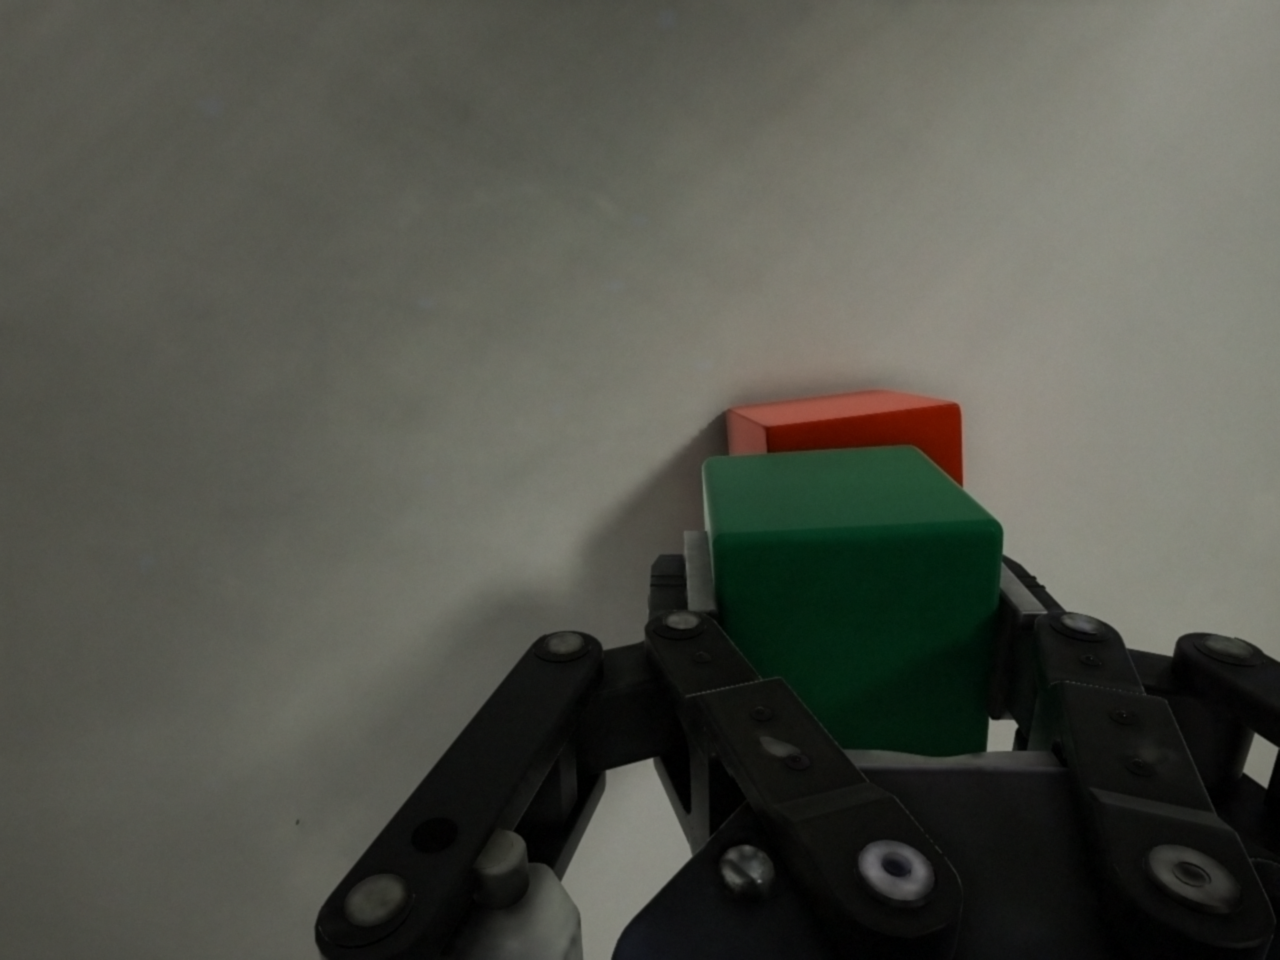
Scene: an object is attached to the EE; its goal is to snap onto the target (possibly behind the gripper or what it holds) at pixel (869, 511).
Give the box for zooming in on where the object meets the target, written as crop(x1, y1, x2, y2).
crop(540, 330, 1110, 900)
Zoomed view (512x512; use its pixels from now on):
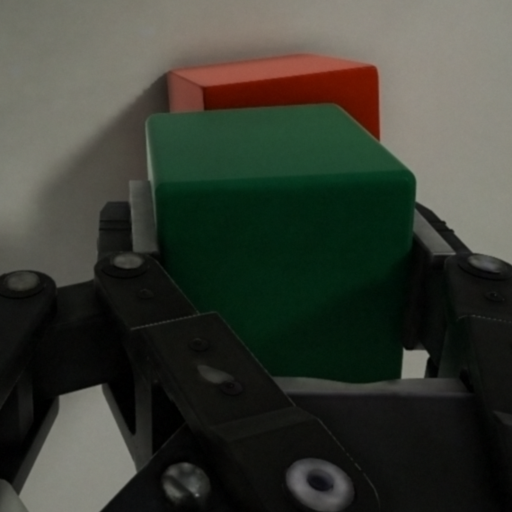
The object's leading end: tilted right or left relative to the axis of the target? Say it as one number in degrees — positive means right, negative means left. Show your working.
Leading end at (241, 197)
50 mm back along its center line: (282, 298)
If it were straight, that would be at (317, 269)
The difference has a component of 31.8 px left
At about 4.92 px/mm, that's 31.8 / 4.92 = 6.5 mm
Its tail end leans asin(6.5 / 50) = 7° that way, so its leading end points right
Answer: +7
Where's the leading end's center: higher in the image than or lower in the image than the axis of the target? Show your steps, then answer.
Leading end at (241, 197), target at (296, 163)
Gap along the axis ≈ 6.0 mm
Pushed straight on, it lands at (234, 191)
Its miss has a component of 26.7 px down in the image
Scale that way ≈ 3.51 px/mm
Offset = 26.7 / 3.51 = 7.6 mm
Answer: Lower
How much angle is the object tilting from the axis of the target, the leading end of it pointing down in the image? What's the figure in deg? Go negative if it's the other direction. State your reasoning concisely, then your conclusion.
Leading end at (241, 197)
50 mm back along its center line: (282, 298)
If it were straight, that would be at (317, 269)
The difference has a component of 29.3 px down in the image
At about 4.76 px/mm, that's 29.3 / 4.76 = 6.2 mm
Its tail end leans asin(6.2 / 50) = 7° that way, so its leading end points up in the image
Answer: -7
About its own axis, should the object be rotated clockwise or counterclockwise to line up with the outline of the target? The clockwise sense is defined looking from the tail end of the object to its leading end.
Counterclockwise
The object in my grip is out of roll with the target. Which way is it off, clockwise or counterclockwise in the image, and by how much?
Clockwise, by 2°.
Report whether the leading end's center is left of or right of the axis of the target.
Left
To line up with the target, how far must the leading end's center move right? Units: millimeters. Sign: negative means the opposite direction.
+17.0
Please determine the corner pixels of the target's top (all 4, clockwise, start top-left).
(202, 86), (380, 64), (384, 234), (215, 257)
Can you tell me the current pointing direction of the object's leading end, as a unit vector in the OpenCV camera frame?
[0.05, -0.31, 0.95]
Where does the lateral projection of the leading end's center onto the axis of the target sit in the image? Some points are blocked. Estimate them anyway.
(304, 168)
